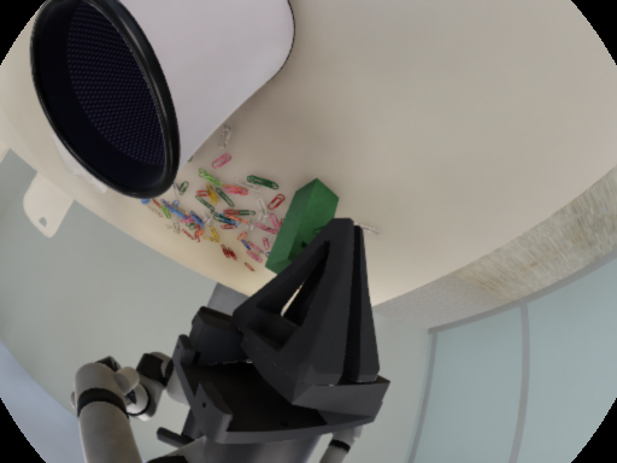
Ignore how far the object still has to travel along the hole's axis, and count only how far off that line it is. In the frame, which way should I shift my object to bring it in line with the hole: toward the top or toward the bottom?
bottom
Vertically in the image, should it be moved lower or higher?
Lower
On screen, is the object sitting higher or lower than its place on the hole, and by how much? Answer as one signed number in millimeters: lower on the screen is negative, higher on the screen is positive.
+6.9 mm
